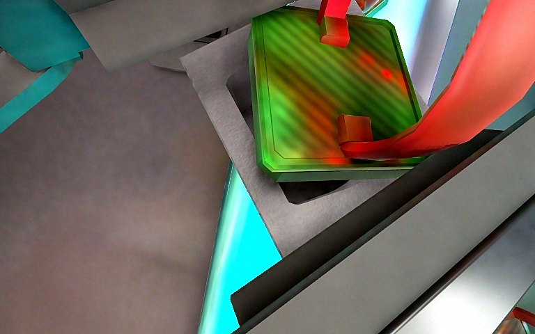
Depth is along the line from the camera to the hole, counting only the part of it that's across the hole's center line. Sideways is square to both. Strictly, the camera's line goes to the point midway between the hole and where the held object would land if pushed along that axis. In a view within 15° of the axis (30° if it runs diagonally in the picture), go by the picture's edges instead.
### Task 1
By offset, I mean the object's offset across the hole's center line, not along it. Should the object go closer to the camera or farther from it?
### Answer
Farther
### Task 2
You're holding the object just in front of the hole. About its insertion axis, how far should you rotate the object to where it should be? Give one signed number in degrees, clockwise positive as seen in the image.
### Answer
-24°
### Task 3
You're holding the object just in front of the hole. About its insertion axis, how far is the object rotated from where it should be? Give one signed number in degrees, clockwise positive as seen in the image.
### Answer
+24°
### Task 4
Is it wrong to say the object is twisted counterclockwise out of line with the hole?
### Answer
Yes
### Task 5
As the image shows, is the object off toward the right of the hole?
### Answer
Yes
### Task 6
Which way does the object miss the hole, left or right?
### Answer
right
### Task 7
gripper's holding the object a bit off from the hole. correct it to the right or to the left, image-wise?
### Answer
to the left
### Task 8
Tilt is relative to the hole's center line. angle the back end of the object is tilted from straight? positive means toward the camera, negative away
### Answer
-14°
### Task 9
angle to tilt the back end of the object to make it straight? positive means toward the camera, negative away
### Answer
+14°
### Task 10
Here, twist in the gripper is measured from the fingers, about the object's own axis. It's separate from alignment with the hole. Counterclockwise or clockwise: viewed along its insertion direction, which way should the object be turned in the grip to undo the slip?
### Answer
It should be turned counterclockwise in the grip.
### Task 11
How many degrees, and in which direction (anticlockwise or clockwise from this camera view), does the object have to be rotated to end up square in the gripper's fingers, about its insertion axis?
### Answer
28°, anticlockwise
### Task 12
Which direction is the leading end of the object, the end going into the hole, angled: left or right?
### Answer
left
